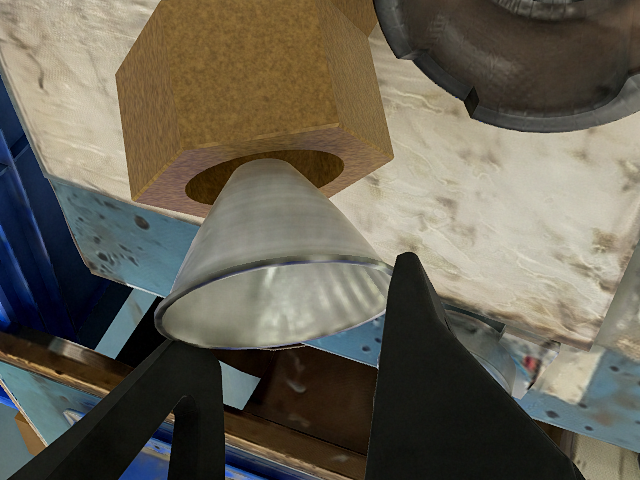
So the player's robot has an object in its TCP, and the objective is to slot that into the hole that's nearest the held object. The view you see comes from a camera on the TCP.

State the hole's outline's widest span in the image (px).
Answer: 162 px

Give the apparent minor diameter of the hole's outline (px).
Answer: 50 px

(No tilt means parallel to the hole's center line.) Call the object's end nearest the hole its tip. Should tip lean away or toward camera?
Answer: toward

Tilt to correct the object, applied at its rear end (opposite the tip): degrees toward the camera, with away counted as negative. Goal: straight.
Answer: -11.7°

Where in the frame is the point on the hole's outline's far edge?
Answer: (269, 202)

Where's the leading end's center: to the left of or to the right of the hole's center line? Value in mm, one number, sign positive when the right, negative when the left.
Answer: -0.4

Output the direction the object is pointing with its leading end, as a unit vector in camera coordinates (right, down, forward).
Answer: [-0.16, -0.90, 0.41]

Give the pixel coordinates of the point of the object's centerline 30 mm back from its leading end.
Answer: (282, 306)

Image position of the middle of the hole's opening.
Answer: (265, 180)

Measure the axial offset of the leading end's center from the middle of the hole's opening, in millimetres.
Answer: 2.3 mm

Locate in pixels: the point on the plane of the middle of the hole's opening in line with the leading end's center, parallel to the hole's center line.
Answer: (261, 165)

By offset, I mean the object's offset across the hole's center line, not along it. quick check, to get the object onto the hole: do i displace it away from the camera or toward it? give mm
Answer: away from the camera, 10.8 mm

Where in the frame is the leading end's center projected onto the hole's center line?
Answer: (267, 189)

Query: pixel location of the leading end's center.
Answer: (263, 175)
